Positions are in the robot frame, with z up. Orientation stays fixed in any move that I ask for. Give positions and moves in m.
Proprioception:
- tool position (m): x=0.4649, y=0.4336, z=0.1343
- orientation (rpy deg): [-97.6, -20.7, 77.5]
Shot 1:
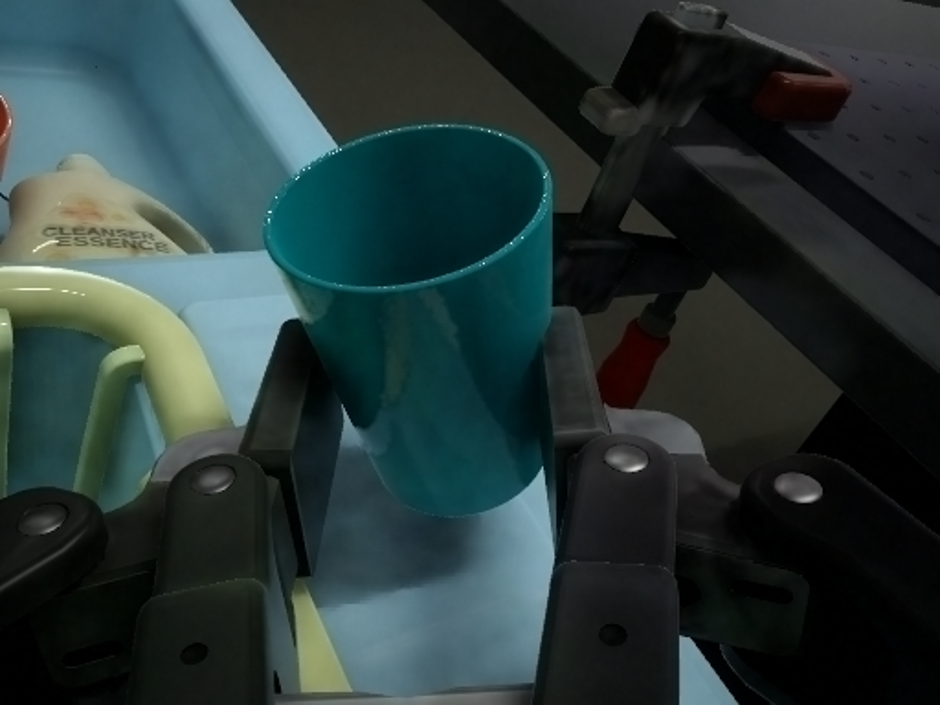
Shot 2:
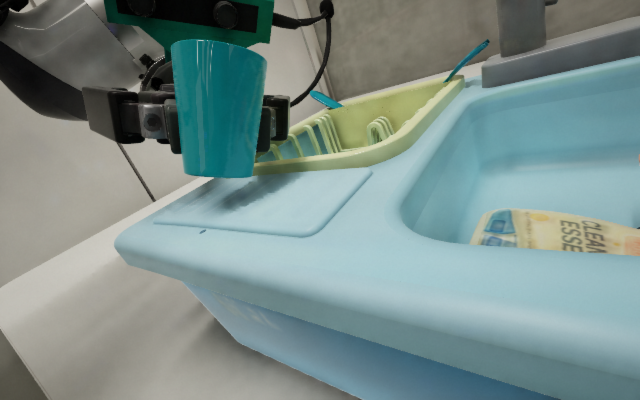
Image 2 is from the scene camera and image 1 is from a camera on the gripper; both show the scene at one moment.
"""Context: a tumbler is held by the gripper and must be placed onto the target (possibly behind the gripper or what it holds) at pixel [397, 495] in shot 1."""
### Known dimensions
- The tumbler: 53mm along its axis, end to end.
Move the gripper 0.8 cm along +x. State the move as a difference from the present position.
x=0.0080, y=0.0000, z=0.0000
